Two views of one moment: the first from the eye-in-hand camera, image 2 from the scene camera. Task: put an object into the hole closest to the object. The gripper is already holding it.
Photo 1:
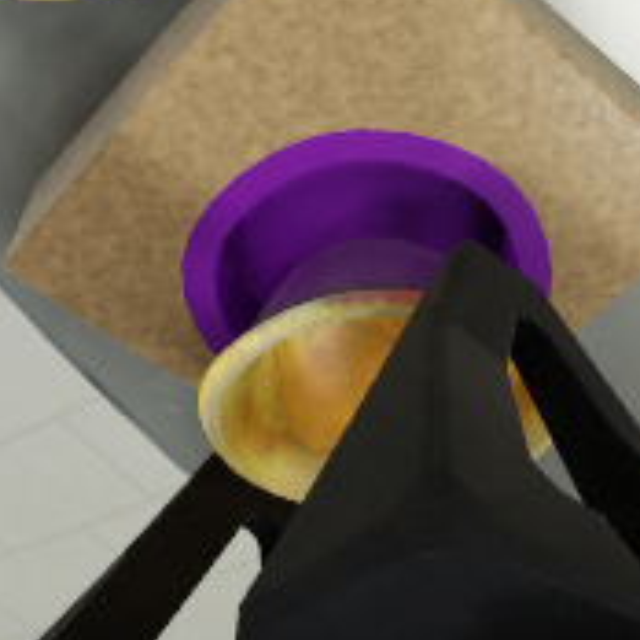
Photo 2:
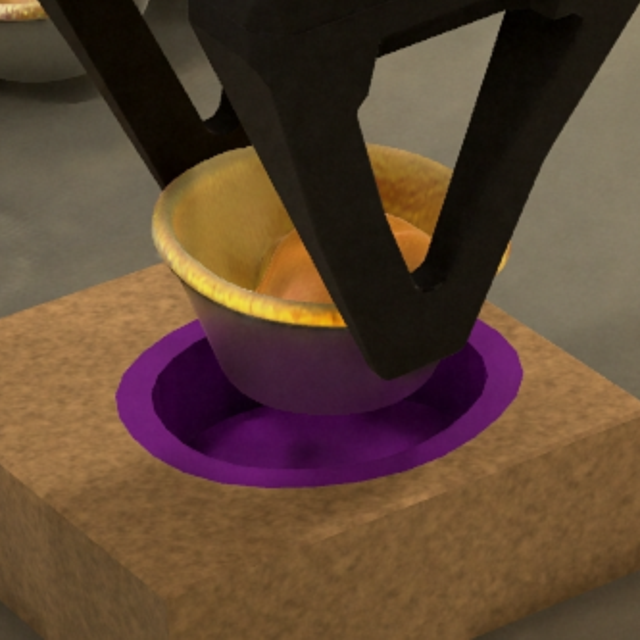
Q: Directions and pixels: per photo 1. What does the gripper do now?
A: Tilt the object's tail end 5 deg towards the camera, pivoting on its leading end. Then guide it straight in.
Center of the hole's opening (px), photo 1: [369, 291]
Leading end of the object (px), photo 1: [374, 307]
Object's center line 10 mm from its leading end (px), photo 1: [378, 353]
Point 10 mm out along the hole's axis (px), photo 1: [372, 331]
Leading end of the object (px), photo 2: [327, 367]
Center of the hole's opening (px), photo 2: [319, 385]
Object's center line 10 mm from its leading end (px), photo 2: [329, 308]
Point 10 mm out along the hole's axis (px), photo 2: [315, 326]
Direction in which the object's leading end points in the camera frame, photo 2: [-0.05, 0.88, 0.46]
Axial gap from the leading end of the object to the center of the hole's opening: 3 mm
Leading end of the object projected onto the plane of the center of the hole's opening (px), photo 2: [329, 383]
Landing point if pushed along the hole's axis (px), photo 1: [373, 296]
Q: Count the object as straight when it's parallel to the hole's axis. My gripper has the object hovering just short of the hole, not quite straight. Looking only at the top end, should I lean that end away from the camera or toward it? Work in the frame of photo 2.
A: Away from the camera.
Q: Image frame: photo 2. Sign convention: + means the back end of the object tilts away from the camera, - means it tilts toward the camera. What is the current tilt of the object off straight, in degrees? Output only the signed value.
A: -2
